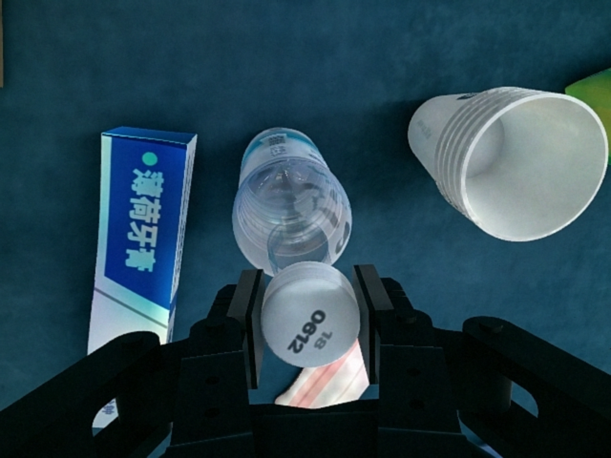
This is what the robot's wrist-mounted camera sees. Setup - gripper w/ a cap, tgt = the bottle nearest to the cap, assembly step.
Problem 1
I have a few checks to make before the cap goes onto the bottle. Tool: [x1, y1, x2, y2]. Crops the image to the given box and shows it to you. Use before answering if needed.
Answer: [230, 220, 410, 400]
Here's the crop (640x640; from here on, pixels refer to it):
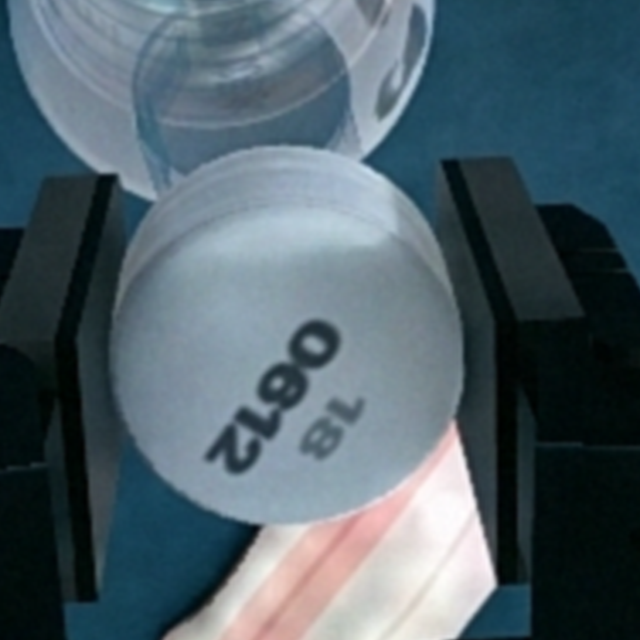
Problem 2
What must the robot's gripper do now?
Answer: Swing the cap's back end 4° right and 7° away from the camera, pivoting on its leading end. Then push it straight on.
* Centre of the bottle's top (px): (252, 147)
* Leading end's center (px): (283, 293)
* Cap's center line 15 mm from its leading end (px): (286, 369)
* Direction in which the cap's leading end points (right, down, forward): [-0.01, -0.28, 0.96]
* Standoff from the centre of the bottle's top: 31 mm
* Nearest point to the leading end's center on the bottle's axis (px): (281, 291)
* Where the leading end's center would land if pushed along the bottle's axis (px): (253, 149)
